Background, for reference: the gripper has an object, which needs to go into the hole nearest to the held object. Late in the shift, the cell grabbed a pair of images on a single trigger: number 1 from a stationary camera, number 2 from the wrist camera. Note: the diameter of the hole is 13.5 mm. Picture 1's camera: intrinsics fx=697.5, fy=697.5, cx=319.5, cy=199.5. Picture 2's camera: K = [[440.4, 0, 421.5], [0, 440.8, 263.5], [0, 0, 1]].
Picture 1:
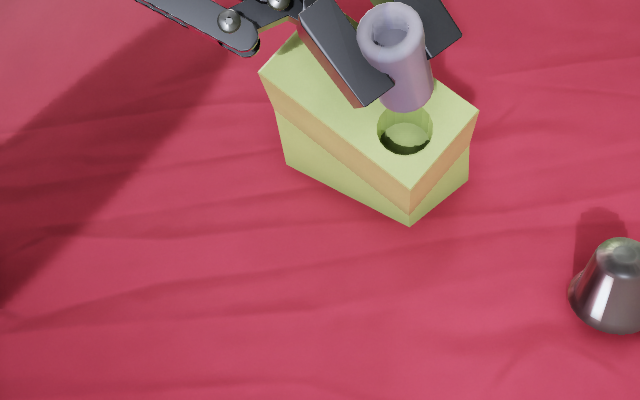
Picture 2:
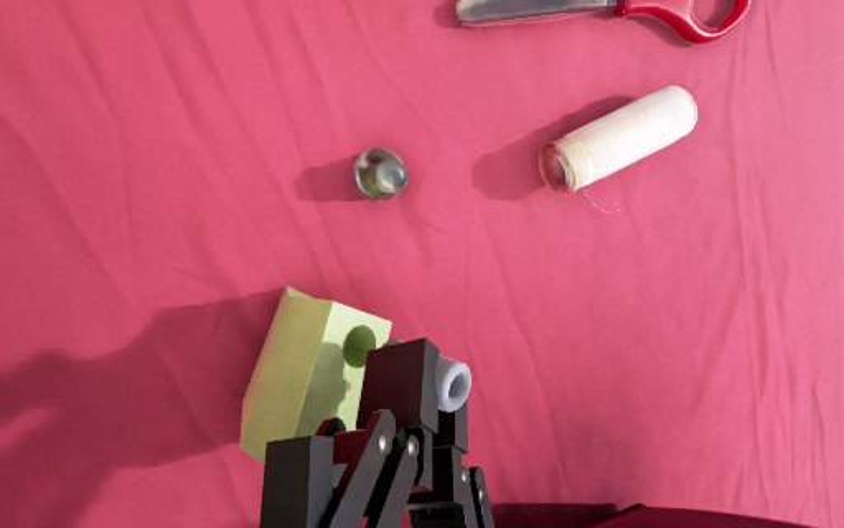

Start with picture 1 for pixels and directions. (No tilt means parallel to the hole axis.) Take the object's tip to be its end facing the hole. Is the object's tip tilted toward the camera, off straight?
Yes.

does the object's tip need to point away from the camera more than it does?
yes

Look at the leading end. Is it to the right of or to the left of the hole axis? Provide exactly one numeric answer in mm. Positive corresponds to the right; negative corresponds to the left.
-0.1

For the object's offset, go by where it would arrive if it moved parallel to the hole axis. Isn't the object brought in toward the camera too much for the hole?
No

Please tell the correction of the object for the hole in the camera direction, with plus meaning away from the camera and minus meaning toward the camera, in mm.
-3.0 mm

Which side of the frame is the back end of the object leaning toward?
Left

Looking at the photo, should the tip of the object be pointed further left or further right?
It should be pointed further left.

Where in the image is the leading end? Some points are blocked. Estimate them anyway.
(405, 88)

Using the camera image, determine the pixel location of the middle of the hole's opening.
(404, 128)

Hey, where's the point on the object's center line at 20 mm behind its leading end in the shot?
(392, 42)

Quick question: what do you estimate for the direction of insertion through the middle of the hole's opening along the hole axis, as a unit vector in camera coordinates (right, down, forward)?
[0.11, 0.26, 0.96]

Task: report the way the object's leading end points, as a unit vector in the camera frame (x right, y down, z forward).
[0.24, 0.29, 0.93]

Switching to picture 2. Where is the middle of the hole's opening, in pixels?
(360, 346)

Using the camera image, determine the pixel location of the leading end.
(389, 359)

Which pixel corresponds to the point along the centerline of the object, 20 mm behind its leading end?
(442, 382)

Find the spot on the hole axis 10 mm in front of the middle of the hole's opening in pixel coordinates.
(381, 351)

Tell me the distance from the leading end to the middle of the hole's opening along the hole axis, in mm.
16.5 mm

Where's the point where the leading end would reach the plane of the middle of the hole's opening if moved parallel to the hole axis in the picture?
(352, 351)

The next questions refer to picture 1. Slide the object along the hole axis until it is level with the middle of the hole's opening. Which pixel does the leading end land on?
(404, 116)

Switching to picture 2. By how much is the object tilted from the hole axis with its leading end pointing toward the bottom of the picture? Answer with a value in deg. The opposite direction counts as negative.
-7.4

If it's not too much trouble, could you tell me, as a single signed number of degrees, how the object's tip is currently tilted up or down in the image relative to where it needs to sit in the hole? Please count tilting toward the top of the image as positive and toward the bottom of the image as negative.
+7.4°

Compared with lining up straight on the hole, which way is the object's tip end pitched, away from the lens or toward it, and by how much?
Toward the lens, 3.1°

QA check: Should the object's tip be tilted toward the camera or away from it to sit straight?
The tip should be tilted 3.1° away from the camera.
